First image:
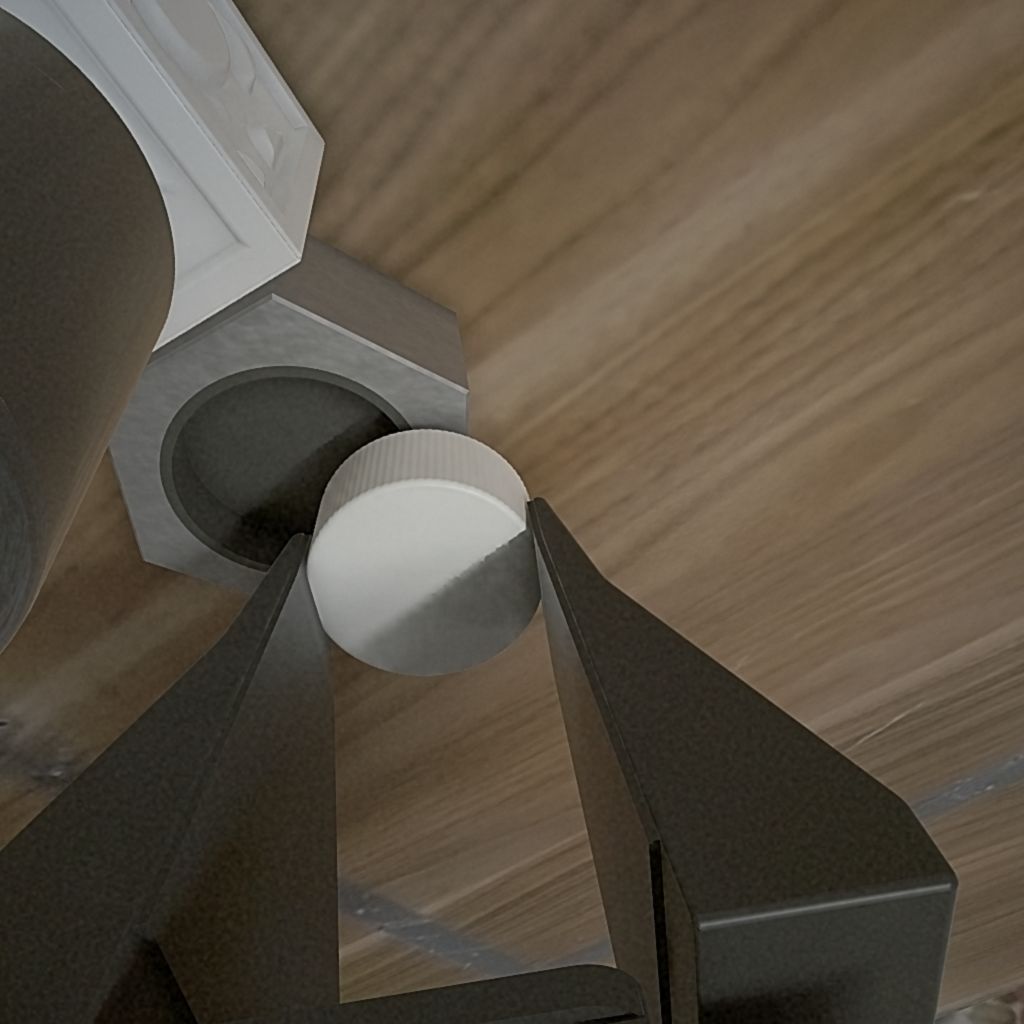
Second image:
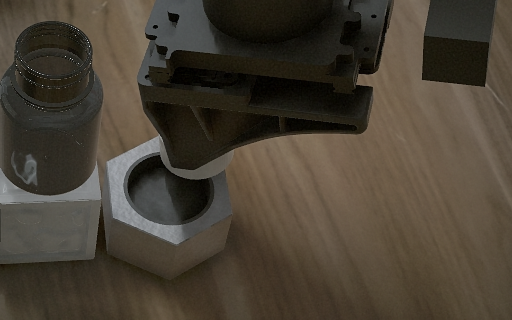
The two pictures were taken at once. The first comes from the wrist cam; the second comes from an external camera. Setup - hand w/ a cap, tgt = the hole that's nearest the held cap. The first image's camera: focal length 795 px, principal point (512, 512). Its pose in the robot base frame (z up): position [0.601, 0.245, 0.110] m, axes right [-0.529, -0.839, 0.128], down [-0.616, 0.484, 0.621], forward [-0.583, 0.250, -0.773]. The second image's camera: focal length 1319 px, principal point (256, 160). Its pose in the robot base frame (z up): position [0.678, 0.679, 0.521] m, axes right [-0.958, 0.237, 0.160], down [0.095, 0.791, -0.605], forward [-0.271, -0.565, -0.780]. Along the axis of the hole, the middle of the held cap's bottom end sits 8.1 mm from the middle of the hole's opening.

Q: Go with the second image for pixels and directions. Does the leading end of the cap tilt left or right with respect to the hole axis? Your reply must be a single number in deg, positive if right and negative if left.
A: 9

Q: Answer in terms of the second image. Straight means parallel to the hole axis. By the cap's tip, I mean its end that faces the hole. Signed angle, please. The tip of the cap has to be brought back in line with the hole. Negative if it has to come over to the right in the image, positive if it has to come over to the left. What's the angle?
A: 9°

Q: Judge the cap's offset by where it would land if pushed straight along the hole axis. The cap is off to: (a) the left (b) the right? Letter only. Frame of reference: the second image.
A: b

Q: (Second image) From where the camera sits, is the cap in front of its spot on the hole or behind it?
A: behind

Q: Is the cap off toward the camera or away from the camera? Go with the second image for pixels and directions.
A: away from the camera
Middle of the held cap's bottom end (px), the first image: (427, 526)
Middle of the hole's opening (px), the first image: (298, 481)
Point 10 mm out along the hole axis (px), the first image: (293, 517)
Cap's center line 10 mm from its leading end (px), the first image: (426, 557)
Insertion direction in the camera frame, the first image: [-0.13, -0.62, 0.77]
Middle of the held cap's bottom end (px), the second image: (197, 150)
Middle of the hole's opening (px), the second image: (169, 187)
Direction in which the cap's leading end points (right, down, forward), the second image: [0.00, 0.62, 0.78]
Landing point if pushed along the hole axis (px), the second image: (195, 160)
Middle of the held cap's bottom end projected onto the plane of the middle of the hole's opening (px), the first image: (425, 498)

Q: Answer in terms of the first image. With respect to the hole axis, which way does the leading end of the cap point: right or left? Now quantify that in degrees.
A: 4° right

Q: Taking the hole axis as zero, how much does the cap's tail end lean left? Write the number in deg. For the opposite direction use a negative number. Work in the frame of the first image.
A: 4
